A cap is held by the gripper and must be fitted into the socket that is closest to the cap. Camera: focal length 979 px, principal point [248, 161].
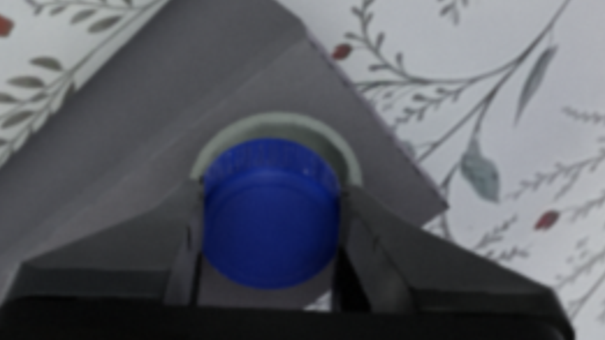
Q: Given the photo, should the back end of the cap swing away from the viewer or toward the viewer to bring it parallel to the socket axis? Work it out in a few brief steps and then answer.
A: Leading end at [269, 200]
10 mm back along its center line: [269, 227]
If it were straight, that would be at [273, 223]
The difference has a component of 2.7 px away from the viewer
At about 4.34 px/mm, that's 2.7 / 4.34 = 0.6 mm
Its back end leans asin(0.6 / 10) = 3° that way, so its leading end points toward the viewer
So: Toward
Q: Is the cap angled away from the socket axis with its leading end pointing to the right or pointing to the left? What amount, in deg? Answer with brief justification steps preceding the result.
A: Leading end at [269, 200]
10 mm back along its center line: [269, 227]
If it were straight, that would be at [273, 223]
The difference has a component of 4.8 px to the left
At about 4.99 px/mm, that's 4.8 / 4.99 = 1.0 mm
Its back end leans asin(1.0 / 10) = 6° that way, so its leading end points to the right
So: Right, 6 deg
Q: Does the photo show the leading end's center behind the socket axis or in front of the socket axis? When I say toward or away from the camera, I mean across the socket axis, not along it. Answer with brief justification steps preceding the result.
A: Leading end at [269, 200], socket at [275, 192]
Gap along the axis ≈ 12.5 mm
Pushed straight in, it lands at [264, 174]
Its miss has a component of 19.9 px toward the viewer
Scale that way ≈ 4.0 px/mm
Offset = 19.9 / 4.0 = 5.0 mm
So: In front
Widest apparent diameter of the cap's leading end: 144 px
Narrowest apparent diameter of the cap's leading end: 121 px
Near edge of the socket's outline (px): [263, 123]
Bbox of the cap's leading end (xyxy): [197, 137, 341, 259]
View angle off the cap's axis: 32 deg
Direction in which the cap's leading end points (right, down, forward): [0.02, -0.50, 0.87]
